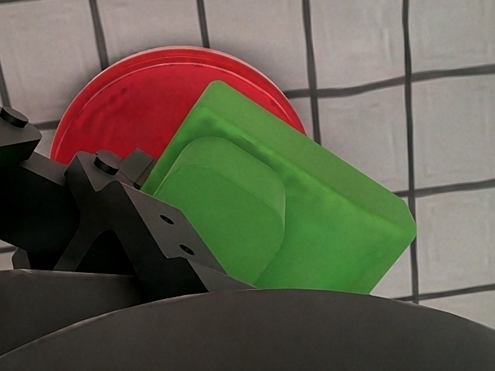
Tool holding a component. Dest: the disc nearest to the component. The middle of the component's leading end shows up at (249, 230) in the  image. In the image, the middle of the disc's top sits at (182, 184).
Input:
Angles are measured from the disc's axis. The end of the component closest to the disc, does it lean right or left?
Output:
It leans right.
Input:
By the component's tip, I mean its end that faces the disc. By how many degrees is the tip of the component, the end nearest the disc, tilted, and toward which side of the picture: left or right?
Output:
8° to the right
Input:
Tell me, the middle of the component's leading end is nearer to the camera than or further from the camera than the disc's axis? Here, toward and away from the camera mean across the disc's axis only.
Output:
nearer
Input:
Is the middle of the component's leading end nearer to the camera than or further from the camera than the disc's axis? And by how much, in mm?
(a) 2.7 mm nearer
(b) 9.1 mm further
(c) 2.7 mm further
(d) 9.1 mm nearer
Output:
a
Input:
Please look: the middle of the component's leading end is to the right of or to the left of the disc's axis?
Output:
right
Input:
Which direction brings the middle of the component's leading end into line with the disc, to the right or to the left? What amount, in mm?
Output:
left, 20.7 mm
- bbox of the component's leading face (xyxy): [99, 75, 410, 366]
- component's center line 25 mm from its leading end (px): (242, 270)
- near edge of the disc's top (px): (173, 54)
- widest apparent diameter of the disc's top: 260 px
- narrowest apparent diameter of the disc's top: 243 px
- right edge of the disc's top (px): (311, 177)
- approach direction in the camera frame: [-0.06, -0.28, 0.96]
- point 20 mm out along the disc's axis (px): (181, 205)
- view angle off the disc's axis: 20°
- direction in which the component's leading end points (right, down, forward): [0.08, -0.28, 0.96]
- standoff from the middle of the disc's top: 49.9 mm
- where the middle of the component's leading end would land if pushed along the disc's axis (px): (238, 174)
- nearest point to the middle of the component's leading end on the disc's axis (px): (178, 243)
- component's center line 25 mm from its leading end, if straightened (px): (257, 270)
